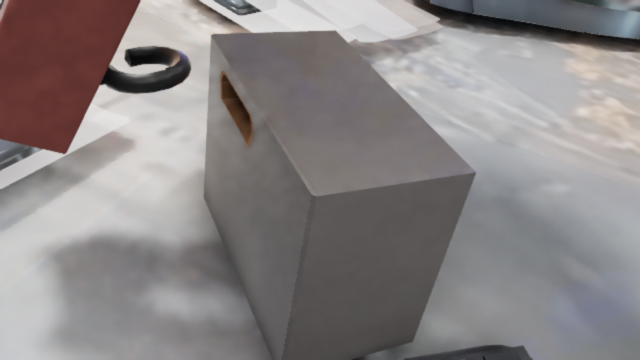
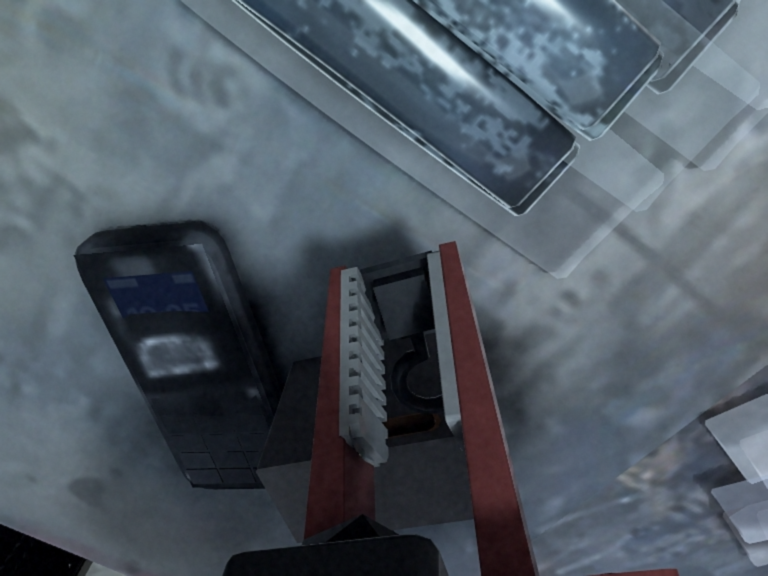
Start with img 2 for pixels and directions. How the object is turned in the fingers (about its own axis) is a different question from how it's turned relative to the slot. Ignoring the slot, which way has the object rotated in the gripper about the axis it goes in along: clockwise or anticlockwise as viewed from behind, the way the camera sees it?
anticlockwise
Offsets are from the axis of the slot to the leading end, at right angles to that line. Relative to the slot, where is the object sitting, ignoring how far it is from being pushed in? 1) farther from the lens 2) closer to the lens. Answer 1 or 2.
2
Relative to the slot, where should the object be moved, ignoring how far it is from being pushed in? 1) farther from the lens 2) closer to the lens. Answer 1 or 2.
1
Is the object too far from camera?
No
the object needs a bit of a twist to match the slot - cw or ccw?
cw
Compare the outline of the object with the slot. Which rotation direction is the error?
Counterclockwise
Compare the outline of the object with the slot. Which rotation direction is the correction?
Clockwise
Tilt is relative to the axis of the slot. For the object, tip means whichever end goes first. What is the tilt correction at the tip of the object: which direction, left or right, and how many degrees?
Right, 2°
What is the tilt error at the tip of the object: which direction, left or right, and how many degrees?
Left, 2°
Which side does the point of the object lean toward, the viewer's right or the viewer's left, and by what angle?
The viewer's left, 2°
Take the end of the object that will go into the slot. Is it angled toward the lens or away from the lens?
Toward the lens
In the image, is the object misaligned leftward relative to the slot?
No
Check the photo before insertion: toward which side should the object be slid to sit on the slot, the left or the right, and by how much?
The left, 11.9 mm
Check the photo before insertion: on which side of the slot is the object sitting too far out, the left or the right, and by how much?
The right, 11.9 mm
